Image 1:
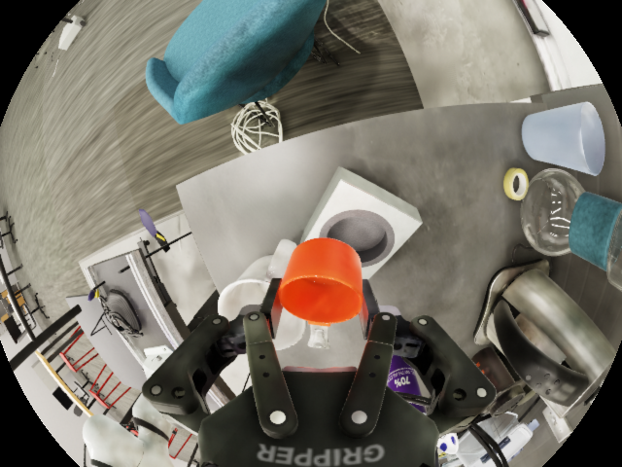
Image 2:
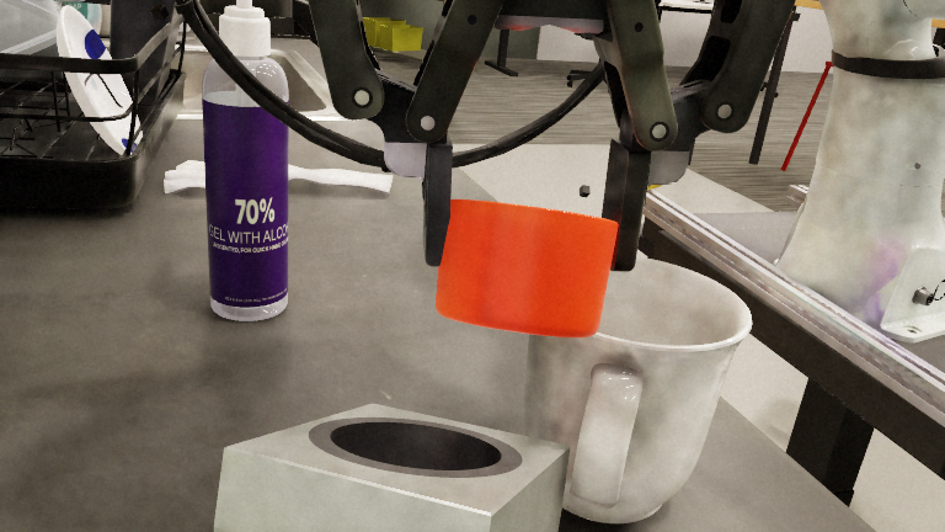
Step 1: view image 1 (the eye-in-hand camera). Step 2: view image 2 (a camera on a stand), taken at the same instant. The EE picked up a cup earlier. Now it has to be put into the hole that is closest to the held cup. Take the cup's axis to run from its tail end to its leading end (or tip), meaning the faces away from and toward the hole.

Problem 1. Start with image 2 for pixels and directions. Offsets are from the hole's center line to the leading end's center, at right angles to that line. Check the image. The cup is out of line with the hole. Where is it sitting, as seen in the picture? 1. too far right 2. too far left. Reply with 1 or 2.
1
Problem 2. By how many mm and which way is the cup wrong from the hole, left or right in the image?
26.0 mm right
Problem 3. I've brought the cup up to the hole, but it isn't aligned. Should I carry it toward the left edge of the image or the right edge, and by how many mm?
The left edge, 26.0 mm
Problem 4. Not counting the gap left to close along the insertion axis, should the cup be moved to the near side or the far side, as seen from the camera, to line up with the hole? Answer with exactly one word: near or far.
far
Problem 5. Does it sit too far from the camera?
No.
